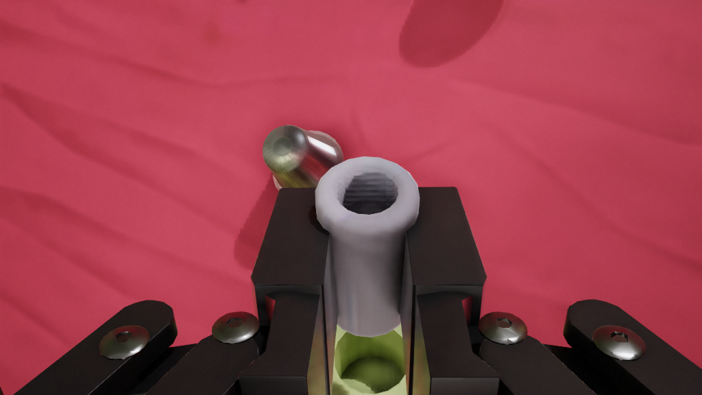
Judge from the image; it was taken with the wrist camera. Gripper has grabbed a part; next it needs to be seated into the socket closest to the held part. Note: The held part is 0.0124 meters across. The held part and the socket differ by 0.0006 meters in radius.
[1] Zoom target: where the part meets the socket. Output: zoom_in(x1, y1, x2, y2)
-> zoom_in(270, 85, 580, 395)
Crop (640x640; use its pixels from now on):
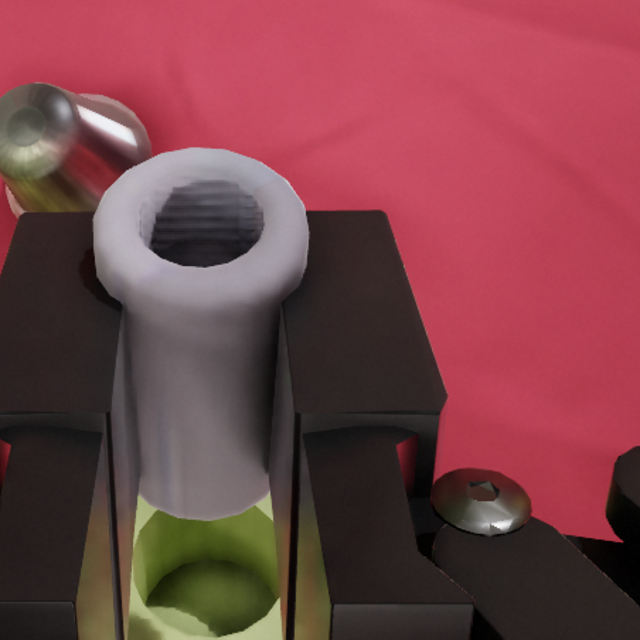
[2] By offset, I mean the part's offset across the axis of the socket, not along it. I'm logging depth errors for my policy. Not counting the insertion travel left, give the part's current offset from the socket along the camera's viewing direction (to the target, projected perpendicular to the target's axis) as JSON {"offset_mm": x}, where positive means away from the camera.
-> {"offset_mm": -1.8}
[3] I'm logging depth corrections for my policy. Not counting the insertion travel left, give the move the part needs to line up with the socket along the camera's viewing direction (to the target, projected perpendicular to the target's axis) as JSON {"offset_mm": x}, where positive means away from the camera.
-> {"offset_mm": 1.8}
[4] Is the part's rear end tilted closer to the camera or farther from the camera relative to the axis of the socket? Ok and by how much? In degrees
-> farther, 1 degree
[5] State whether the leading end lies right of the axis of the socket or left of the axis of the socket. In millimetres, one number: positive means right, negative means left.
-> -0.2
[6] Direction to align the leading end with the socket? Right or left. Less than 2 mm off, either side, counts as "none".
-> none
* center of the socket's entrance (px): (209, 561)
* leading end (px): (202, 447)
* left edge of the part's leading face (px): (116, 449)
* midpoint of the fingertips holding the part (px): (205, 324)
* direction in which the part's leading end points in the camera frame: [0.03, 0.66, 0.75]
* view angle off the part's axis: 31 degrees
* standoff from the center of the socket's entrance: 22.0 mm
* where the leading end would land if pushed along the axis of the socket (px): (207, 581)
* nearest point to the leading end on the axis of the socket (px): (204, 426)
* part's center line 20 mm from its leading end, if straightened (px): (196, 274)
